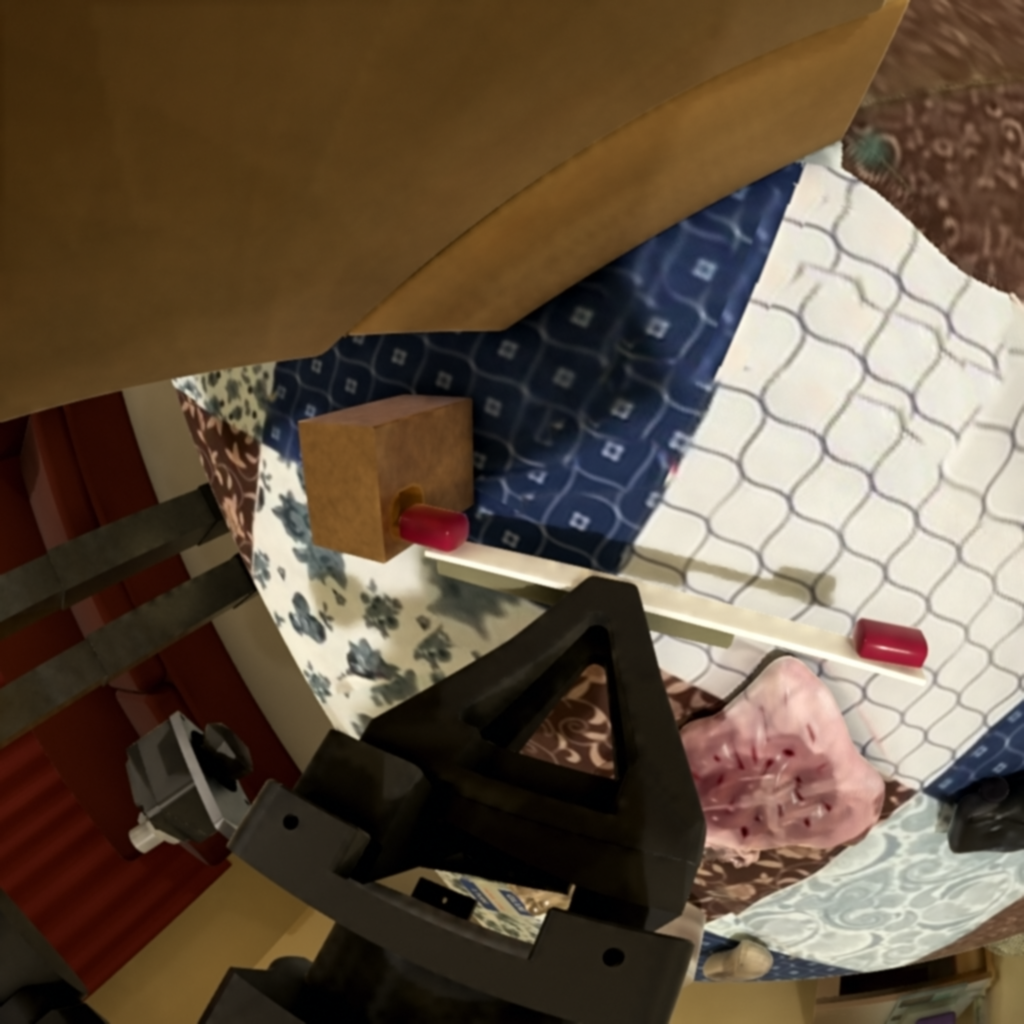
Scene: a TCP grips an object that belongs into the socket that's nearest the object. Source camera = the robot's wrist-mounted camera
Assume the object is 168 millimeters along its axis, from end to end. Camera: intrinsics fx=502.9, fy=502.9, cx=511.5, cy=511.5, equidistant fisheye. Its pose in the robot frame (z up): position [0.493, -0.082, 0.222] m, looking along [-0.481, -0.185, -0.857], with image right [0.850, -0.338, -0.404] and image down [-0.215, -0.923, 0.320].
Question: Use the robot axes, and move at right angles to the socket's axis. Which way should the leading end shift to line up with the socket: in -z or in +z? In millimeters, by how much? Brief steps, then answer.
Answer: Move down in the image ≈ -2.8 mm, along [-0.34, -0.84, 0.43]
Move away from the camera ≈ 4.6 mm, along [-0.16, -0.40, -0.90]
z: -2.8 × 0.43 + 4.6 × -0.9 = -5.3 mm
Final answer: -z, 5.3 mm
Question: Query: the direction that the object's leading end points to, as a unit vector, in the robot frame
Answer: [-0.90, 0.43, -0.01]
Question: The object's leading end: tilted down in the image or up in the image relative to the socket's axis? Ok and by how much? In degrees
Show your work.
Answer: Leading end at (408, 520)
50 mm back along its center line: (549, 557)
If it were straight, that would be at (550, 548)
The difference has a component of 9.5 px down in the image
At about 3.41 px/mm, that's 9.5 / 3.41 = 2.8 mm
Its back end leans asin(2.8 / 50) = 3° that way, so its leading end points up in the image
Final answer: up, 3°
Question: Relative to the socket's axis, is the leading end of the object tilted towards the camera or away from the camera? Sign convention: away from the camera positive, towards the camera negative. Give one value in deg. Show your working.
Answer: If it were straight, the object would be seen about 57° from end-on
It's seen about 58° from end-on
Its back end leans 58 - 57 = 1° away from the camera, so its leading end points towards the camera
Final answer: -1
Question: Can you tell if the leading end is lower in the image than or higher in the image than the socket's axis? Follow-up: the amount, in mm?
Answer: lower, 2.8 mm
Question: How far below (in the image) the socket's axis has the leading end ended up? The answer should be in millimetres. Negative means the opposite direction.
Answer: +2.8
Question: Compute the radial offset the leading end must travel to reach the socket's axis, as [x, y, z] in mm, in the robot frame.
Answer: [0.2, 0.5, -5.4]
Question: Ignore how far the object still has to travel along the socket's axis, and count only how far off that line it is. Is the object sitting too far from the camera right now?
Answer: No
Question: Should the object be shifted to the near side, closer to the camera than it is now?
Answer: No
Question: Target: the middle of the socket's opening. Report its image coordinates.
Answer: (407, 512)
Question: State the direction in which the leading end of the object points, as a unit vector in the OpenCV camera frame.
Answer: [-0.91, -0.21, 0.36]
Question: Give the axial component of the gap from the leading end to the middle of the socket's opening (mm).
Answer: 4.1 mm
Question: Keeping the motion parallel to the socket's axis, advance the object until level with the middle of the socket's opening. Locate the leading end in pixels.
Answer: (398, 518)
